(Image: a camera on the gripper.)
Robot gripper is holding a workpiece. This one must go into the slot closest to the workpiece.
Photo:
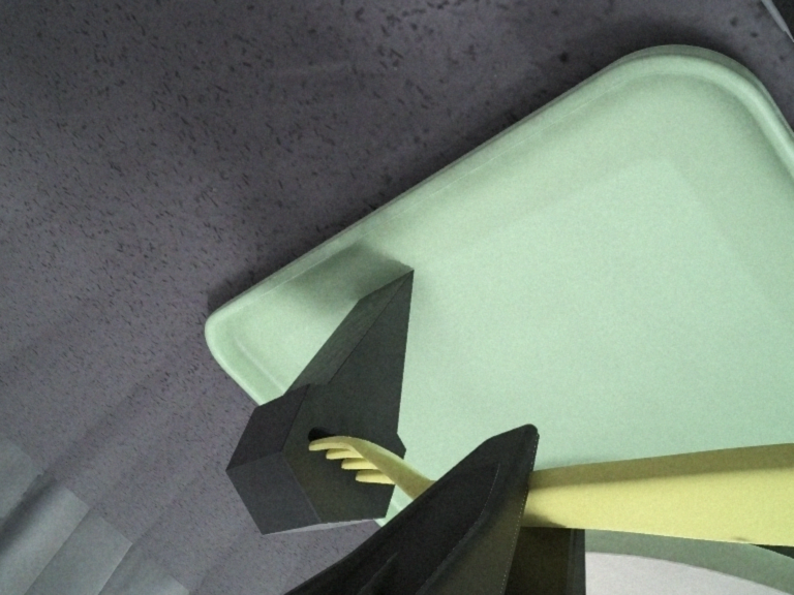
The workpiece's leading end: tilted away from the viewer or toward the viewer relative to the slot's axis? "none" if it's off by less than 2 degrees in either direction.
away

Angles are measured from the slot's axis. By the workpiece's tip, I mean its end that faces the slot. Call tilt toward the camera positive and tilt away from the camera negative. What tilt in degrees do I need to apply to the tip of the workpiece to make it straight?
+6°

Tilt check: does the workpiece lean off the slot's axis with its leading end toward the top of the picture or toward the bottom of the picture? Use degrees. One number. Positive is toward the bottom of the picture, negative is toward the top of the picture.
-7

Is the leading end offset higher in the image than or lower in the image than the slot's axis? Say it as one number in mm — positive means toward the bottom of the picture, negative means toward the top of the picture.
2

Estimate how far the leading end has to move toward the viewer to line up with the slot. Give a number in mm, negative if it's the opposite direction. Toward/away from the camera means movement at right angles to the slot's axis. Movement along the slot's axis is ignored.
-7

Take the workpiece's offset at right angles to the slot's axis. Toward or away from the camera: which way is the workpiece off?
Toward the camera
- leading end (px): [335, 460]
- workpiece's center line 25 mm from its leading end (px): [383, 458]
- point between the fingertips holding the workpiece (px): [535, 464]
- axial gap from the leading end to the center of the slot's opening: 2 mm
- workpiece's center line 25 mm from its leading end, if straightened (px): [387, 444]
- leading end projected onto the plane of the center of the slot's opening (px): [331, 461]
